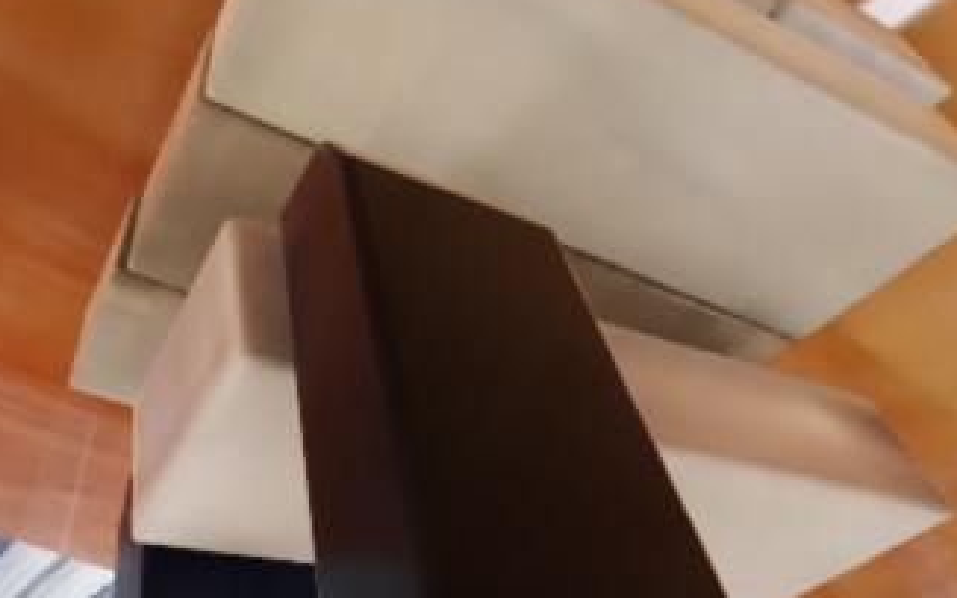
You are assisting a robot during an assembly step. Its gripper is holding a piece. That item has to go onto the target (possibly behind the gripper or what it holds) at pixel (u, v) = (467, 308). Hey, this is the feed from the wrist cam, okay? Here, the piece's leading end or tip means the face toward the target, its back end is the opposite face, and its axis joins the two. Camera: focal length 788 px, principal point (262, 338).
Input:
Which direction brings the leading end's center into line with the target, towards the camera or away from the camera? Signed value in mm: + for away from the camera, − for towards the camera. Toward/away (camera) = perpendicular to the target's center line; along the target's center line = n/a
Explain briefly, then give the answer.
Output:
Leading end at (525, 398), target at (467, 308)
Gap along the axis ≈ 14.1 mm
Pushed straight on, it lands at (503, 299)
Its miss has a component of 2.1 px towards the camera
Scale that way ≈ 6.0 px/mm
Offset = 2.1 / 6.0 = 0.4 mm
Answer: 0.4
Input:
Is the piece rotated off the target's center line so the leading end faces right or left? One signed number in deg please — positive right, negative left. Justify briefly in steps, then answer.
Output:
Leading end at (525, 398)
10 mm back along its center line: (559, 483)
If it were straight, that would be at (544, 484)
The difference has a component of 15.5 px right
At about 11.34 px/mm, that's 15.5 / 11.34 = 1.4 mm
Its back end leans asin(1.4 / 10) = 8° that way, so its leading end points left
Answer: -8
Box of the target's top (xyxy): [121, 96, 801, 448]
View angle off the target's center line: 47°
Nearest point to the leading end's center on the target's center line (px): (484, 407)
